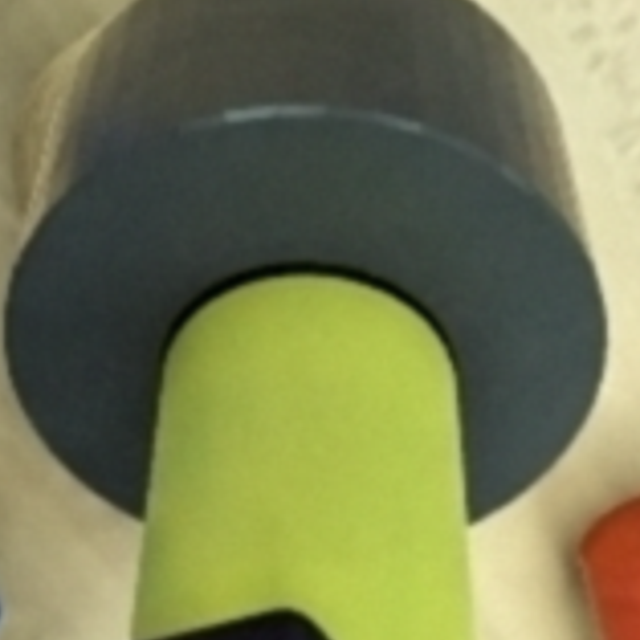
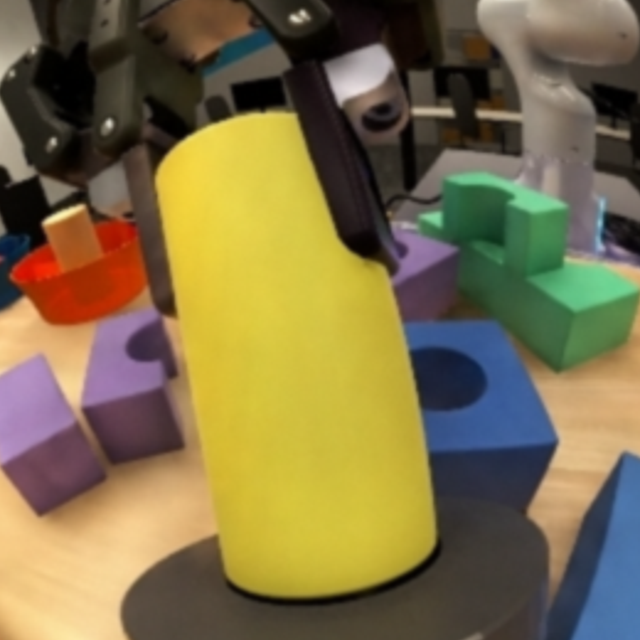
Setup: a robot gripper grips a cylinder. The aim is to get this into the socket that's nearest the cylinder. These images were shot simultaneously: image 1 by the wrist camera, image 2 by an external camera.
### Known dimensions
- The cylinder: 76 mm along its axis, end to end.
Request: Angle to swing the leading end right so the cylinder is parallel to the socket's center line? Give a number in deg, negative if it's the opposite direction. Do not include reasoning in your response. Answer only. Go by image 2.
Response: 0
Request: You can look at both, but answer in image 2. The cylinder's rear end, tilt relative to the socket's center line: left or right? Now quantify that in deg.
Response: 0 deg
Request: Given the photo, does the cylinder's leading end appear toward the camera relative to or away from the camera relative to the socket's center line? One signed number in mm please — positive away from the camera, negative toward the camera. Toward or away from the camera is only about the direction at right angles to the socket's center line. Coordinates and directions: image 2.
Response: 0
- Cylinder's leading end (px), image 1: (310, 392)
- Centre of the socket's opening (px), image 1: (308, 390)
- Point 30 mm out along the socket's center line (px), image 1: (307, 577)
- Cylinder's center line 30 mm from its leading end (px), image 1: (308, 582)
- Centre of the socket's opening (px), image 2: (331, 555)
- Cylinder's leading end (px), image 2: (330, 554)
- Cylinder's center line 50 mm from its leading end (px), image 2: (277, 282)
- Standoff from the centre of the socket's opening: 0 mm
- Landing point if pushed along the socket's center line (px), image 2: (330, 556)
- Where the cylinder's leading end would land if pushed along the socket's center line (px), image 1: (310, 390)
